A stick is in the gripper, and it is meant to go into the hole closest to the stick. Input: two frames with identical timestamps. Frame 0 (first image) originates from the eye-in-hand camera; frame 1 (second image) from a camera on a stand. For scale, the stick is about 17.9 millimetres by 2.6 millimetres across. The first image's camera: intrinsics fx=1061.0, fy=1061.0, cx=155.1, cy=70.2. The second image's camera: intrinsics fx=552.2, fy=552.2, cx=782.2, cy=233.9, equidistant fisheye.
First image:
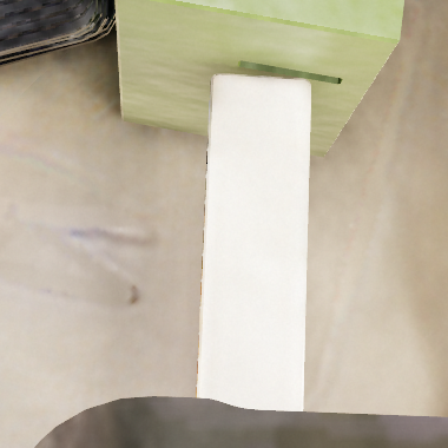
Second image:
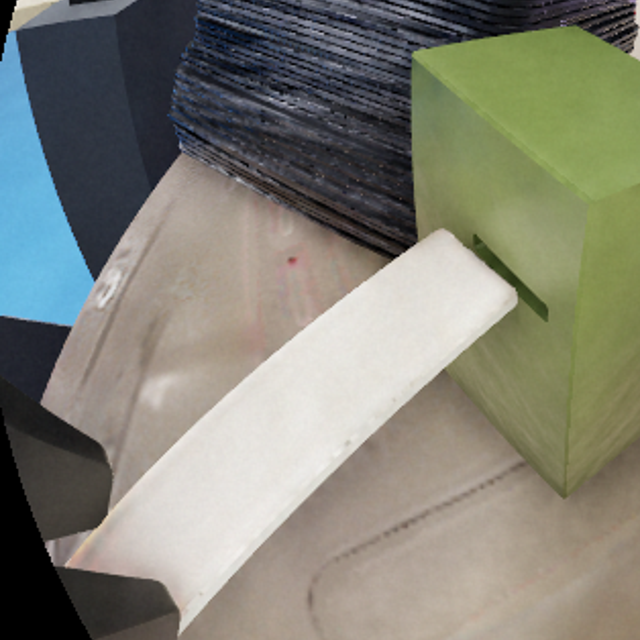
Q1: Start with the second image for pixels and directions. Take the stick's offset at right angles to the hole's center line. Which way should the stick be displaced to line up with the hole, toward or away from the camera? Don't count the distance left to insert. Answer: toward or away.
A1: toward
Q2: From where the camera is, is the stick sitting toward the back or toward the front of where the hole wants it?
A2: back
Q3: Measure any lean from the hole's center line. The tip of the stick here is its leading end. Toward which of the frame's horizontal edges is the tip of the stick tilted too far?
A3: Toward the top edge
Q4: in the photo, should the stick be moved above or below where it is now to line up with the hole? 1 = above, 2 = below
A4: 2
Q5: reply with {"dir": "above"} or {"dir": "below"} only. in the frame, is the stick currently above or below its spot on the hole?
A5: {"dir": "above"}
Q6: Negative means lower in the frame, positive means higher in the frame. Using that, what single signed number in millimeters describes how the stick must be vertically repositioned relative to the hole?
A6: -4 mm
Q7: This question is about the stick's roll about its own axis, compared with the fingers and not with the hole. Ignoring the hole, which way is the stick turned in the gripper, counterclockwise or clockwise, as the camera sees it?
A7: It's turned clockwise in the gripper.
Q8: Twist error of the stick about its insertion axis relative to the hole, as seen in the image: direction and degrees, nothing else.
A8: clockwise 3°
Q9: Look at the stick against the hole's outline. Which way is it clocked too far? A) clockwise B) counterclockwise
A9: A
